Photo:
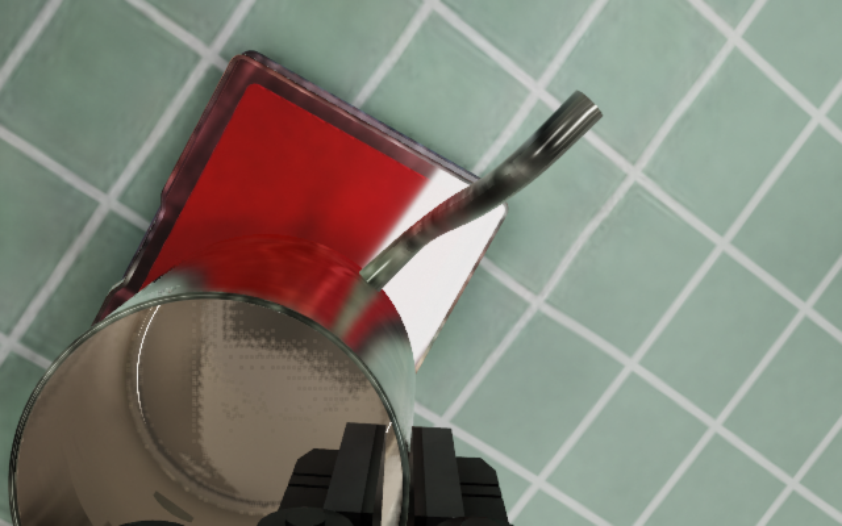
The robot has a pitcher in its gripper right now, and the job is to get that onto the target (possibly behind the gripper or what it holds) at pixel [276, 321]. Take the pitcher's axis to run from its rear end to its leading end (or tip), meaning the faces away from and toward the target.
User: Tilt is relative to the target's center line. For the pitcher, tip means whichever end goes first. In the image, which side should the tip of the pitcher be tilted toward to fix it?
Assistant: Left
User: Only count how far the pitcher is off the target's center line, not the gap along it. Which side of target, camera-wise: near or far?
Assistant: Far.
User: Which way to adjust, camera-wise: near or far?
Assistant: Near.
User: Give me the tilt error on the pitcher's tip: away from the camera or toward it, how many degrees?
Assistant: Away from the camera, 8°
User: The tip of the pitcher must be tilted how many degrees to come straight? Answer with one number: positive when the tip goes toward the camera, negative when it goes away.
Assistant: +8°
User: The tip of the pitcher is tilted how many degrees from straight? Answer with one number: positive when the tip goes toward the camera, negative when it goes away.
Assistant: -8°
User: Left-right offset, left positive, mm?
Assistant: 3.0 mm
